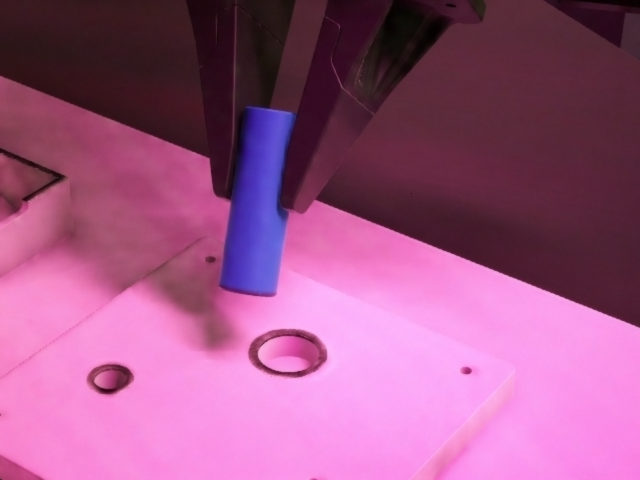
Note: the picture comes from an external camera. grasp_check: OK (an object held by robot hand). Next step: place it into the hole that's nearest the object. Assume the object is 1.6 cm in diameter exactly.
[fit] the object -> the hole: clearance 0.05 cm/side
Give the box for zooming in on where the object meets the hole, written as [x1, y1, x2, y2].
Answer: [60, 100, 430, 470]
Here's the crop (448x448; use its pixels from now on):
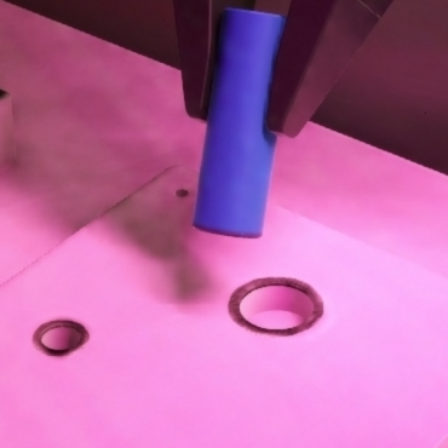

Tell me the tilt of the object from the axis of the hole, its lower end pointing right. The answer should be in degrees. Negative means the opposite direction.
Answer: -9

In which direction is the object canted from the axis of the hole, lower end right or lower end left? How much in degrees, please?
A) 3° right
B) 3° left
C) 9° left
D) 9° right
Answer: C

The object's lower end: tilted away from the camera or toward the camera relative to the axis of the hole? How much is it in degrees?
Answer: toward, 30°

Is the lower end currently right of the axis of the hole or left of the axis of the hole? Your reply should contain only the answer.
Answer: left

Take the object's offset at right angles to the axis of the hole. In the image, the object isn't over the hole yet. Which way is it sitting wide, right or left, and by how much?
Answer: Left, 11.2 mm

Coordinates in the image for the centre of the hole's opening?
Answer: (276, 306)

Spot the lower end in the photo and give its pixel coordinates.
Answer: (226, 232)

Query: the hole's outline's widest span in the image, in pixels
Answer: 74 px

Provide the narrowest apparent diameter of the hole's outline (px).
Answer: 46 px

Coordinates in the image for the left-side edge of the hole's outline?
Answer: (239, 306)

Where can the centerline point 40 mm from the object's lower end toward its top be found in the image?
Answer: (253, 55)

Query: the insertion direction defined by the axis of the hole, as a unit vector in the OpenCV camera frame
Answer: [-0.02, 0.83, 0.56]

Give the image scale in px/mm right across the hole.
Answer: 4.4

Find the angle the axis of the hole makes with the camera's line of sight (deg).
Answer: 52°

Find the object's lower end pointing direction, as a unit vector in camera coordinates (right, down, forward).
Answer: [-0.15, 0.99, 0.06]

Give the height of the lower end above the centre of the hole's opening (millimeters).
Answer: 20.8 mm

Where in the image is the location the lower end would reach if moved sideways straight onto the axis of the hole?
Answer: (277, 232)

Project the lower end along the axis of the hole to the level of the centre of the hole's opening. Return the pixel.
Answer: (227, 306)
